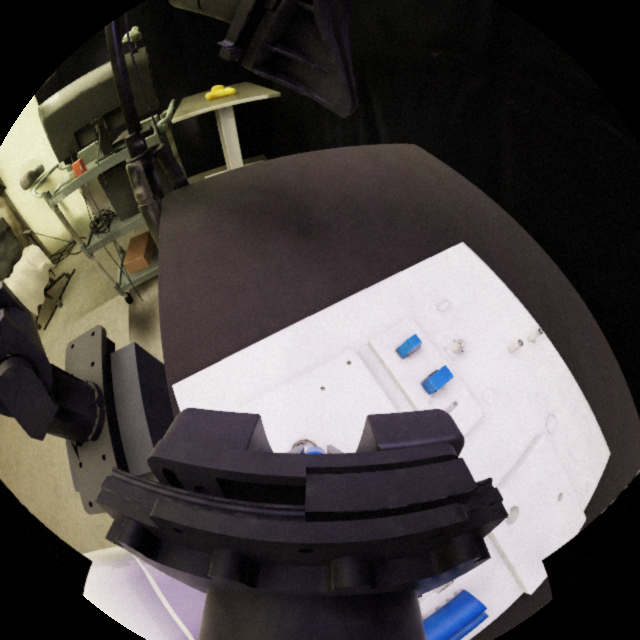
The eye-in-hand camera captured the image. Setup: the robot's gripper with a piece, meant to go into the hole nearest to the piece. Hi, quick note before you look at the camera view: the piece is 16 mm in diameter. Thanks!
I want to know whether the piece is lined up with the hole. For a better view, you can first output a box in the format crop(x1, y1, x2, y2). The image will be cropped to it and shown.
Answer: crop(270, 420, 370, 520)
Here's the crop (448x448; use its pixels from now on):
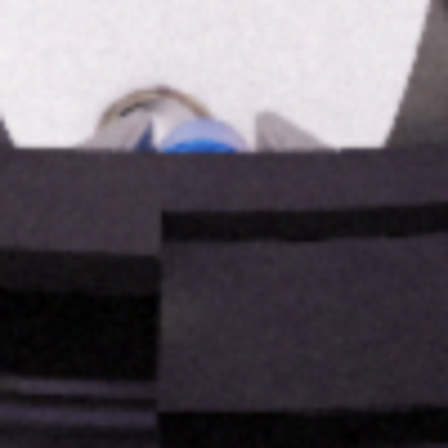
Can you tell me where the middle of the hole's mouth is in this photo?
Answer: (156, 150)
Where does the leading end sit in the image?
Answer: (203, 164)
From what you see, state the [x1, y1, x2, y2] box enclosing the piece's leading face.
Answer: [154, 117, 253, 211]
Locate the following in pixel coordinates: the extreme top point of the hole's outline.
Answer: (157, 97)
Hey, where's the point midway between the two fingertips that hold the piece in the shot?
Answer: (198, 133)
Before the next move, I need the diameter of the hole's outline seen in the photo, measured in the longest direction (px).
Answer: 109
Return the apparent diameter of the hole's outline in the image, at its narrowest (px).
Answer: 103
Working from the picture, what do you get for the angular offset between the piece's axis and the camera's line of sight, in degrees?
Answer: 6
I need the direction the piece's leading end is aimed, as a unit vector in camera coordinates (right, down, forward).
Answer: [-0.01, 0.43, 0.90]
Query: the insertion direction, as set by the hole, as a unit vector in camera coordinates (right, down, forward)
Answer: [-0.01, 0.50, 0.87]
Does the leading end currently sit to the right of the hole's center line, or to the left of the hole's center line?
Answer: right
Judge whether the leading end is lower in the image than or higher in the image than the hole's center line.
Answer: lower
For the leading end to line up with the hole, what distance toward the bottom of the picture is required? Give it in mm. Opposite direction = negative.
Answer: -2.3
